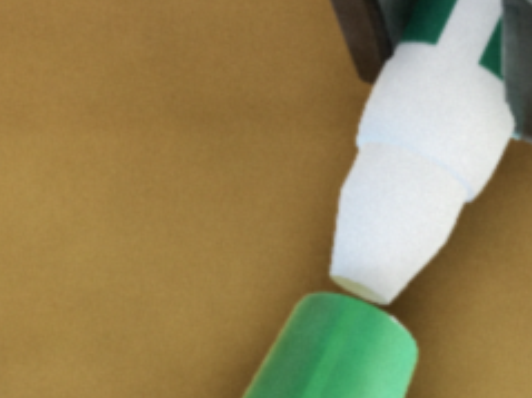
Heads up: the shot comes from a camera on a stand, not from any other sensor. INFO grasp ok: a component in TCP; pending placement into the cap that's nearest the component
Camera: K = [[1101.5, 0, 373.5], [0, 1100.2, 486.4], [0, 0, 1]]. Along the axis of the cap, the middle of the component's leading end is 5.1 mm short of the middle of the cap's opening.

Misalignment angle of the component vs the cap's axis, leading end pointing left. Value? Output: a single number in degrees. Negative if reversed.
0.5

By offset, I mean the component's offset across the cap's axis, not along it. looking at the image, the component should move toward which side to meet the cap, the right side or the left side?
the right side

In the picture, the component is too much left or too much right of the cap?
Too much left

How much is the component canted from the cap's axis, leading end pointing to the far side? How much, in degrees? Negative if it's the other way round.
17.3

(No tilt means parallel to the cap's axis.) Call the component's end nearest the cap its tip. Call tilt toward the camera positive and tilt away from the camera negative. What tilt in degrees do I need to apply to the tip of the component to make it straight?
+17.3°
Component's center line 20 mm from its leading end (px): [427, 145]
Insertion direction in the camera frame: [-0.37, 0.87, -0.32]
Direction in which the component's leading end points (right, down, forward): [-0.42, 0.91, -0.02]
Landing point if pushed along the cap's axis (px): [343, 323]
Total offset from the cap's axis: 0.2 cm
